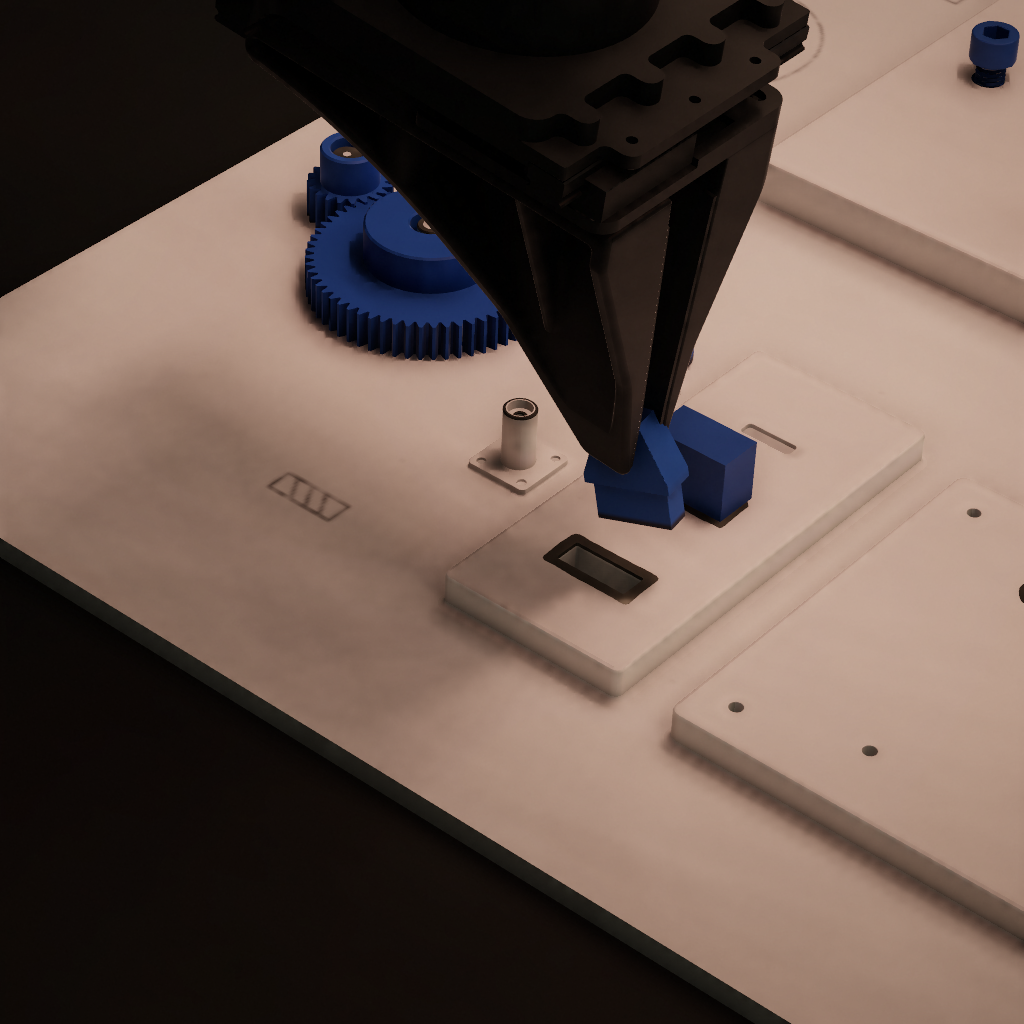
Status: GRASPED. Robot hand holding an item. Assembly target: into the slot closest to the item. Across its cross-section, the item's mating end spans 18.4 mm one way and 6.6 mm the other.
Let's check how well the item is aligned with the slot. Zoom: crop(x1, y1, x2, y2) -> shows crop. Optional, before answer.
crop(500, 370, 790, 660)
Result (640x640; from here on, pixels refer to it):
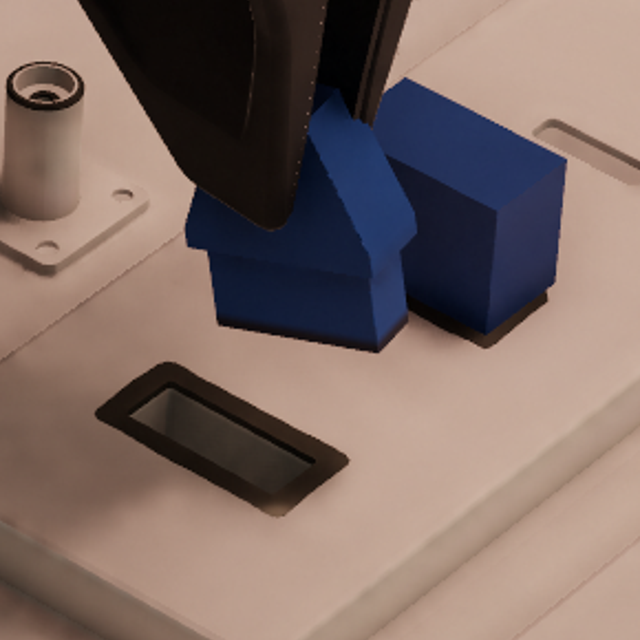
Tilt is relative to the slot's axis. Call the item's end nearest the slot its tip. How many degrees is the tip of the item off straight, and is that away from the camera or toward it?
7°, toward the camera
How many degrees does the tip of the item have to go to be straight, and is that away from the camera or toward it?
7°, away from the camera
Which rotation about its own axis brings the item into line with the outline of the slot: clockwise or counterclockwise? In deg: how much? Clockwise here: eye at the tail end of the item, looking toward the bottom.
clockwise, 10 deg
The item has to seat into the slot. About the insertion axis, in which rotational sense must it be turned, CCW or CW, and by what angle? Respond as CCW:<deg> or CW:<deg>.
CW:10
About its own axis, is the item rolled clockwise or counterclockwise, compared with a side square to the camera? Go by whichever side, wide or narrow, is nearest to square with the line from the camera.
clockwise
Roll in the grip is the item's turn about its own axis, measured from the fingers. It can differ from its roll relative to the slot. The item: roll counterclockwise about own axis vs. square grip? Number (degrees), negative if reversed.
11
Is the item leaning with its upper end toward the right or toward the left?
Its upper end is leaning toward the left.
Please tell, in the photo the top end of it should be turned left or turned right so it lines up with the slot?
right
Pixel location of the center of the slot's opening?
(220, 437)
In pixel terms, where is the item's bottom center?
(312, 323)
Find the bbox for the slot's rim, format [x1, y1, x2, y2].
[122, 379, 319, 495]
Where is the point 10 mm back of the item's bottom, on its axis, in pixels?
(300, 237)
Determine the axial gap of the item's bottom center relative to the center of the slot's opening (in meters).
0.015 m
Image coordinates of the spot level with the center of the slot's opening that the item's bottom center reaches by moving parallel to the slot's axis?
(304, 442)
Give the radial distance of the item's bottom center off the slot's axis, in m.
0.008 m
